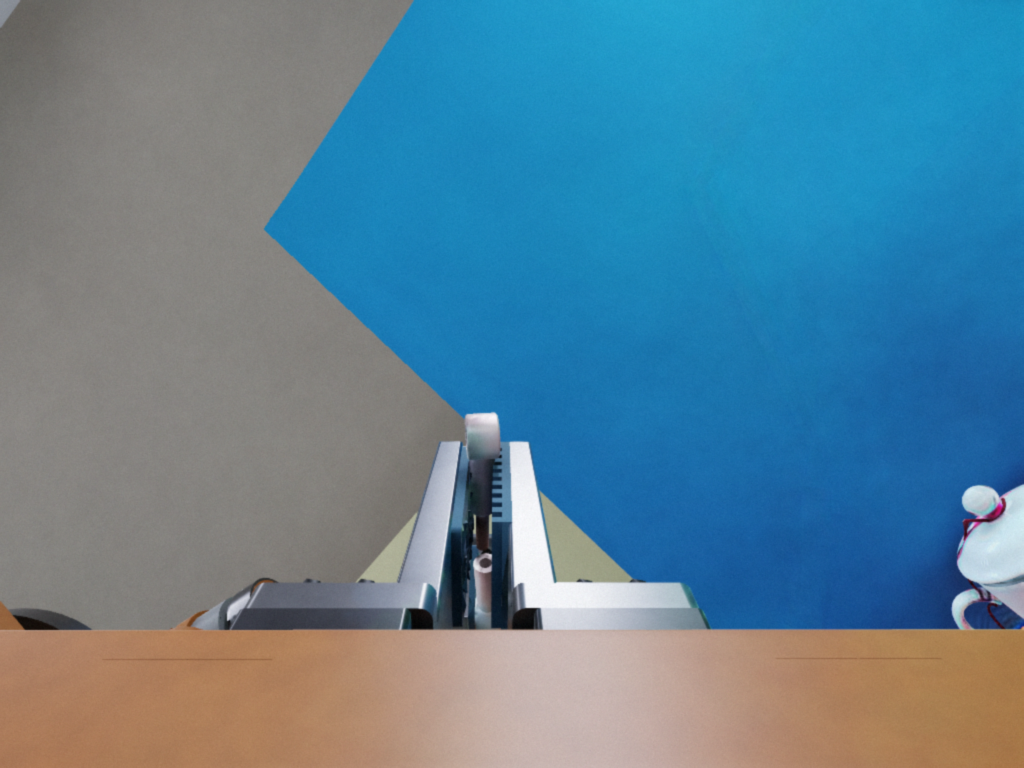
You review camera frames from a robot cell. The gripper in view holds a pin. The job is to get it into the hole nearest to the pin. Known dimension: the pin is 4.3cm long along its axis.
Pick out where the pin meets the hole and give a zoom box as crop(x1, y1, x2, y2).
crop(410, 450, 540, 580)
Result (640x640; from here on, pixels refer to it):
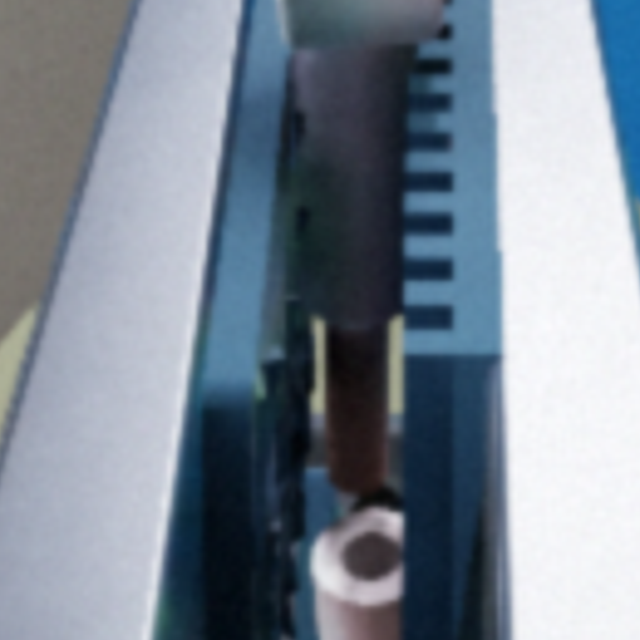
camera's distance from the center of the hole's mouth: 18.8 cm
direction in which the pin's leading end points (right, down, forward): [-0.02, 0.80, 0.60]
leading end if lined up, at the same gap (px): (371, 449)
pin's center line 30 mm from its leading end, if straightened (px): (358, 71)
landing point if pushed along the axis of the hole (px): (356, 583)

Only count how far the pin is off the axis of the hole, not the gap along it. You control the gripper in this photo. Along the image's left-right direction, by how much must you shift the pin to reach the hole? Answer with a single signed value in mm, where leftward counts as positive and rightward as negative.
-0.8 mm

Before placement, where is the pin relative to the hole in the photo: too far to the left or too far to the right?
It's too far to the left.

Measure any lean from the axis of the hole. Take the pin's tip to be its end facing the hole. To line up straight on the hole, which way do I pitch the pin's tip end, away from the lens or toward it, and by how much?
Away from the lens, 2°

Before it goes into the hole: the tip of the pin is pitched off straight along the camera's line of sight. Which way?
Toward the lens

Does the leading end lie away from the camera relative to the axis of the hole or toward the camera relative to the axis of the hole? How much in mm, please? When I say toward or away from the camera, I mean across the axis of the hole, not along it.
toward, 1.7 mm

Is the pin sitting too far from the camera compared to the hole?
No
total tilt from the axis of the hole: 2 degrees
